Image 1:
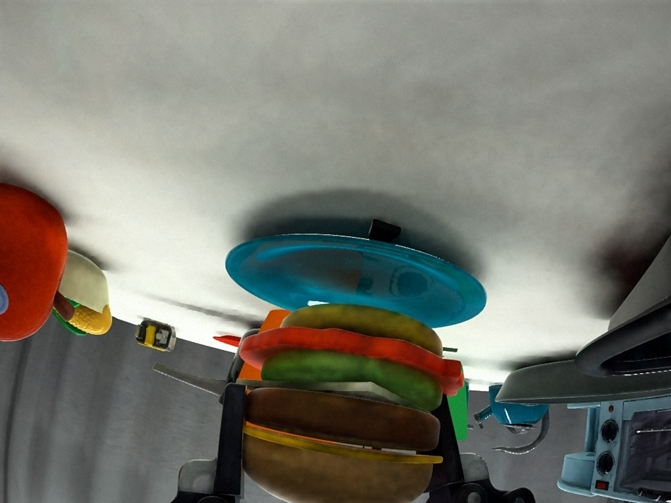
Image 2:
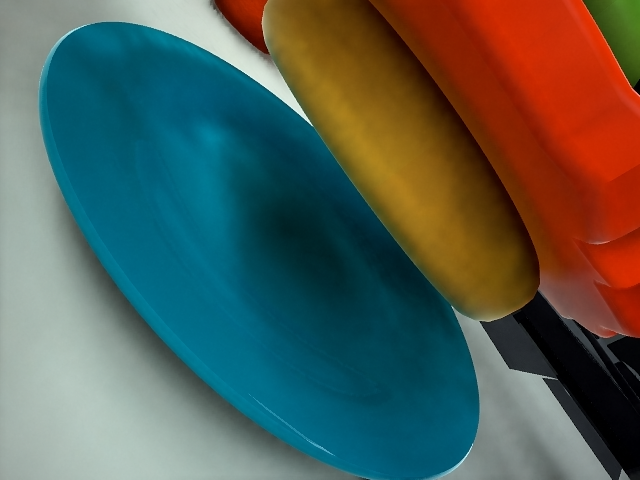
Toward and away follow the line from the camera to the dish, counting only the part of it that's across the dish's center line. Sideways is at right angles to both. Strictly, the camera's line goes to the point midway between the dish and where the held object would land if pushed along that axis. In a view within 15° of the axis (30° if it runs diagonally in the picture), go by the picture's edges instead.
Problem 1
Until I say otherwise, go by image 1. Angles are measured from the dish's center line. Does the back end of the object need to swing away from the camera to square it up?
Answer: Yes
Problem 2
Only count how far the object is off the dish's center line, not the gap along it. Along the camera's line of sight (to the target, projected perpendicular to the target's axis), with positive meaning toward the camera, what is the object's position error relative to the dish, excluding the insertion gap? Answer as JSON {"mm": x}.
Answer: {"mm": -3.7}
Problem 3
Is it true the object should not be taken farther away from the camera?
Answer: Yes
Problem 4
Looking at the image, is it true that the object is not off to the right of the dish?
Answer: No
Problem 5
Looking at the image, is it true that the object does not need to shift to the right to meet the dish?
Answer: Yes
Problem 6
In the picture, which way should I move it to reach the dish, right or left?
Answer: left
